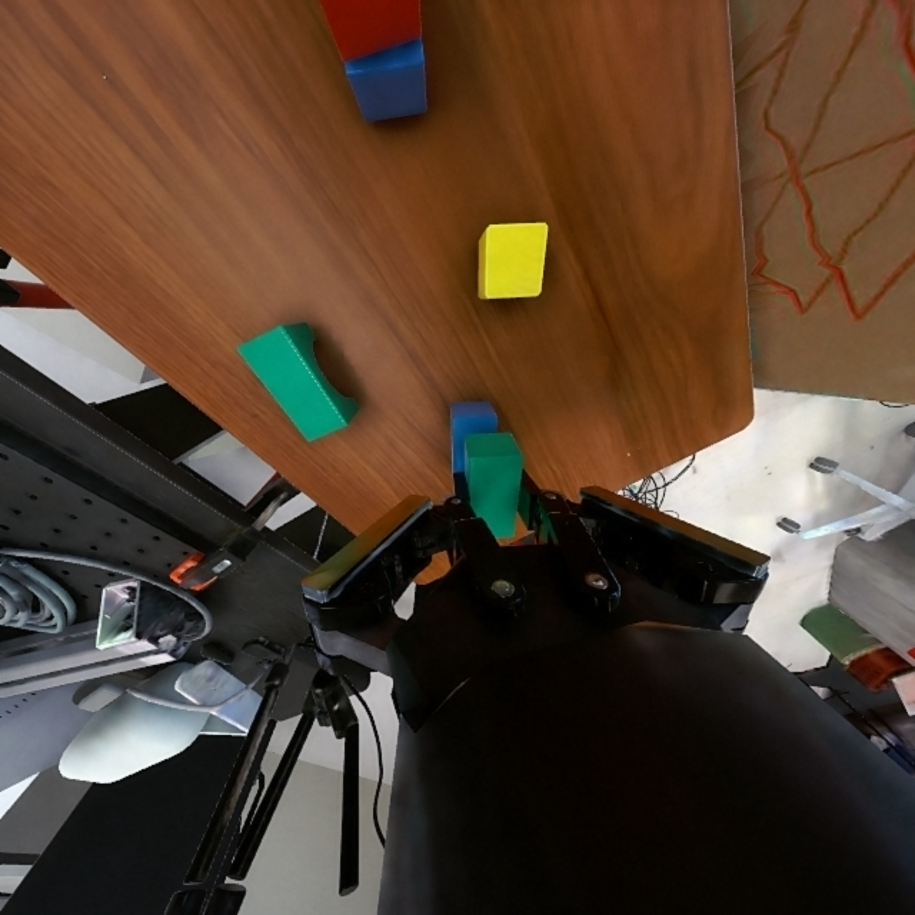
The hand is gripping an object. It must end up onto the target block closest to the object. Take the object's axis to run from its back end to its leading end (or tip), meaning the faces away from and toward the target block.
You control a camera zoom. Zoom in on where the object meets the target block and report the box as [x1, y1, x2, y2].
[420, 370, 600, 550]
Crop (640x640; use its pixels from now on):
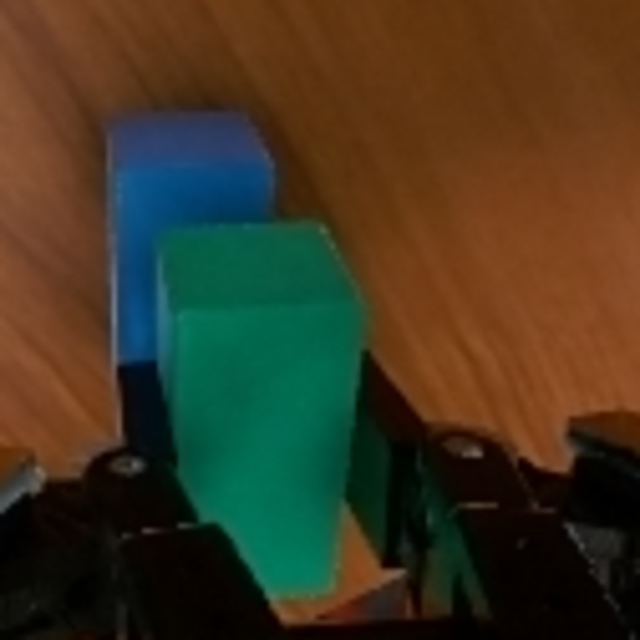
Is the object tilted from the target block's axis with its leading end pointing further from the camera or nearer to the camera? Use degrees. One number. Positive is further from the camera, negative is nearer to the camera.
-1
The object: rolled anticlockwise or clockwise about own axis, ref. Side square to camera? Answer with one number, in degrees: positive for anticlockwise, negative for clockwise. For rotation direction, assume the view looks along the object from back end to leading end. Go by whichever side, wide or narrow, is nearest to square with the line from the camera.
-14
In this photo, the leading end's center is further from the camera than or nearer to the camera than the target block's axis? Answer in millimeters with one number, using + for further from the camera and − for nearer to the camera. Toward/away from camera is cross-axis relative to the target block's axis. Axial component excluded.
8
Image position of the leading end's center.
(233, 367)
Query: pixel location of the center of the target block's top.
(191, 313)
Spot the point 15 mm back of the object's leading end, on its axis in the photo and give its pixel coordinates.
(246, 416)
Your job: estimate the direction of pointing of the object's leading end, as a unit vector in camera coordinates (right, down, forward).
[-0.05, -0.51, 0.86]
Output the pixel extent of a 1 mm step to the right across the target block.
5.3
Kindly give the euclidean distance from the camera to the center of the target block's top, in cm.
18.2 cm
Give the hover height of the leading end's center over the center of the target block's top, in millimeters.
10 mm
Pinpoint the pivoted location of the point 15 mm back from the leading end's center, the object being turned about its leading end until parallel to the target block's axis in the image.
(246, 415)
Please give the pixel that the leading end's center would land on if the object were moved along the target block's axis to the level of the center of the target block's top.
(225, 340)
